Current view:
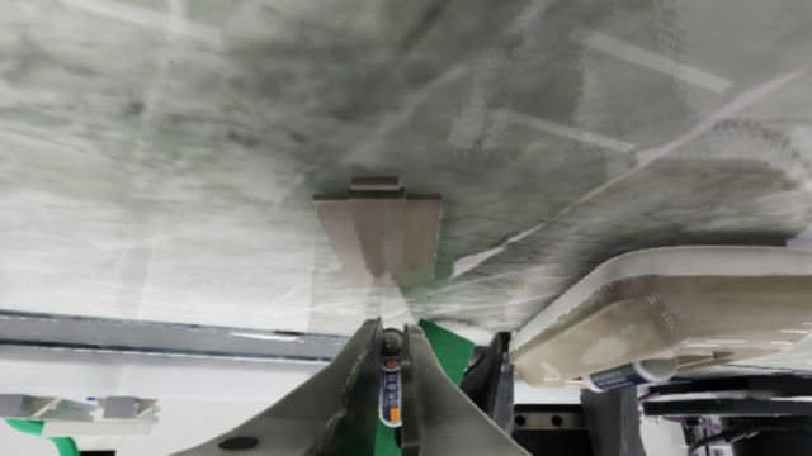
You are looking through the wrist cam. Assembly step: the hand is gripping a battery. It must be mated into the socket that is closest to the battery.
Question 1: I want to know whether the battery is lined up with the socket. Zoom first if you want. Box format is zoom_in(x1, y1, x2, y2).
zoom_in(330, 306, 480, 456)
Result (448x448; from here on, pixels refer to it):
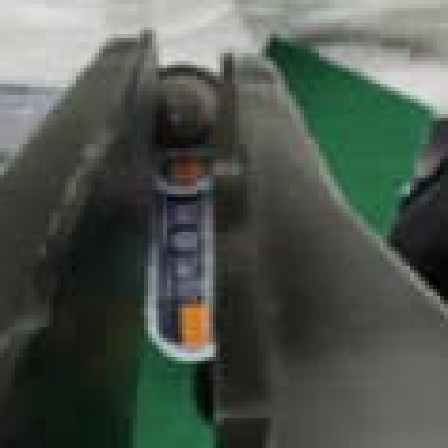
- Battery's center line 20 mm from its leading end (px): (187,228)
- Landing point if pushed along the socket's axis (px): (192,321)
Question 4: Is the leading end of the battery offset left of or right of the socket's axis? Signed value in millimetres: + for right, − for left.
-5.5
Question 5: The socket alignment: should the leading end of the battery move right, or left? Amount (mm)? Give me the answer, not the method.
5.5 mm right
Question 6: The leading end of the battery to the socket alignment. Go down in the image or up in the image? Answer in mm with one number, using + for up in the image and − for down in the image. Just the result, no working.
-7.0
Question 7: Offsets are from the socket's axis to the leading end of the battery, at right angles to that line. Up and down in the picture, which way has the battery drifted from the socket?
Up
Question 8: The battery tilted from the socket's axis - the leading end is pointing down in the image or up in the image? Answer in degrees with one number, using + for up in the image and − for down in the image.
-25.8
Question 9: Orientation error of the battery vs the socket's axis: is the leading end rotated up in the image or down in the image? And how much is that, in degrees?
25.8° down
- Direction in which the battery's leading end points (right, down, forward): [0.01, 0.75, 0.66]
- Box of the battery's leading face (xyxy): [148, 279, 236, 363]
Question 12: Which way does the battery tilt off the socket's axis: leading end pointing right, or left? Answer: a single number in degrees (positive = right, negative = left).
+1.3
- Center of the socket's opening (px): (239,385)
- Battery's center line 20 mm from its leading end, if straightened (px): (190,315)
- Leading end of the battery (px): (192,320)
